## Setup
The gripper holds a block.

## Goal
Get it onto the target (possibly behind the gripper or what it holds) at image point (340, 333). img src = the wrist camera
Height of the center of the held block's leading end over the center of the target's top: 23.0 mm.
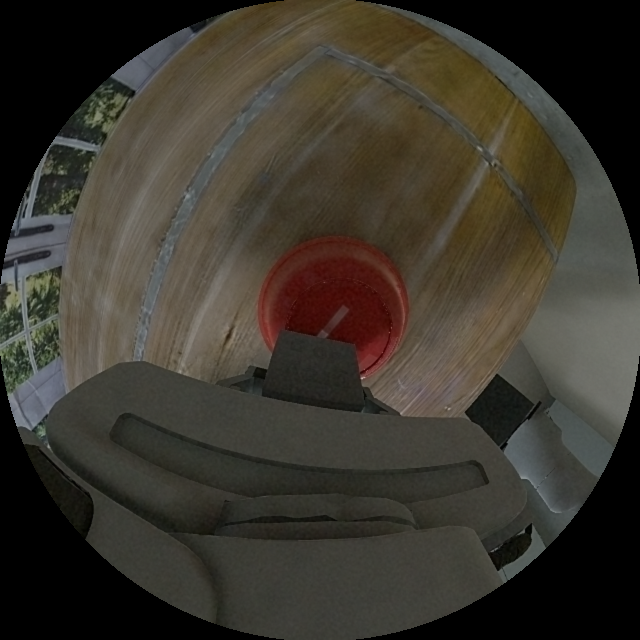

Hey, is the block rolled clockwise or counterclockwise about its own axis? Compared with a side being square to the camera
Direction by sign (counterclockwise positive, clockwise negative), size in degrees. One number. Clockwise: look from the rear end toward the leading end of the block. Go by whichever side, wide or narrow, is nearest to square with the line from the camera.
-8.5
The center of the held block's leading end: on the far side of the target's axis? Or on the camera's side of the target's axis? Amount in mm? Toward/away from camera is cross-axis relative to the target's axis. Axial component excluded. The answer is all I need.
Far side, 14.1 mm
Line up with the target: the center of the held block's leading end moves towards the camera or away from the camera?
Towards
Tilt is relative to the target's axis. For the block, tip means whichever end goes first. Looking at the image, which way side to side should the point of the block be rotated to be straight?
Left
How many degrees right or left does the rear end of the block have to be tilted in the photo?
3.3° right.
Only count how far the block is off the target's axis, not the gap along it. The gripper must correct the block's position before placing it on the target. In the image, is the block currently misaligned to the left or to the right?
To the left
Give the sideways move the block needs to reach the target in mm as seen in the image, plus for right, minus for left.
+25.6 mm
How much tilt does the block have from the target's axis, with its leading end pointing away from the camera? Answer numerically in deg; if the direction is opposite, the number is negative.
-14.3
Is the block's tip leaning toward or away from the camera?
It's leaning toward the camera.
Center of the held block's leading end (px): (310, 364)
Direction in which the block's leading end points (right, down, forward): [0.02, -0.52, 0.85]
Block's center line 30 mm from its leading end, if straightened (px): (308, 386)
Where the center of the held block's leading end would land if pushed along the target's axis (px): (310, 351)
